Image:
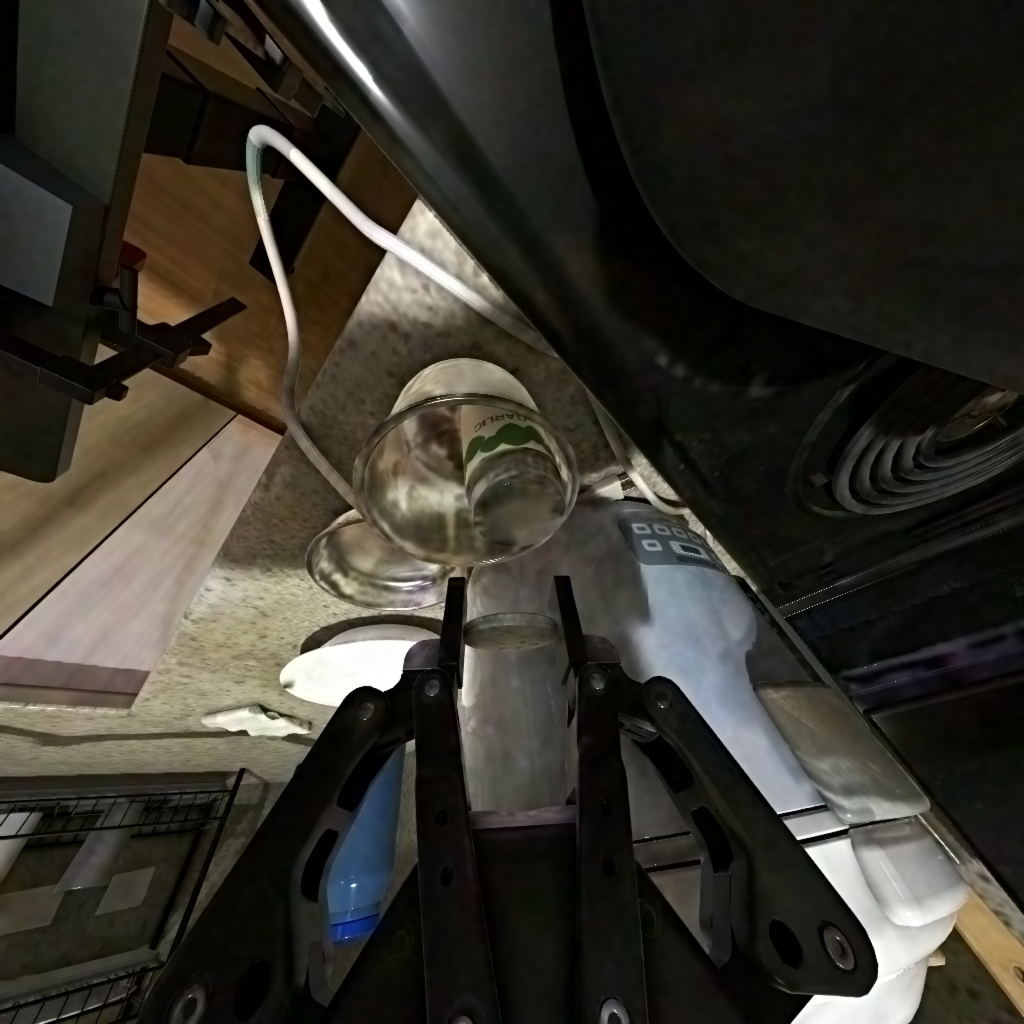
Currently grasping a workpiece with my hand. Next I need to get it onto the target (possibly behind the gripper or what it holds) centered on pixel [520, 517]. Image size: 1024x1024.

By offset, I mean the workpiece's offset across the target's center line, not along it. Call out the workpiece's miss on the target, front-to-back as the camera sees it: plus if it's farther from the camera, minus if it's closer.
+27 mm
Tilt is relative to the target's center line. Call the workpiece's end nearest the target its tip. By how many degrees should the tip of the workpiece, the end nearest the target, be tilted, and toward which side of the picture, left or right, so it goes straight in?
5° to the left
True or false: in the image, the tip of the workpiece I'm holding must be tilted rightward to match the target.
False
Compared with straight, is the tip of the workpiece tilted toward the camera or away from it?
The tip is tilted 9° toward the camera.
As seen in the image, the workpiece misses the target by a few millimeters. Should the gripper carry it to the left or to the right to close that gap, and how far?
To the right, 12 mm
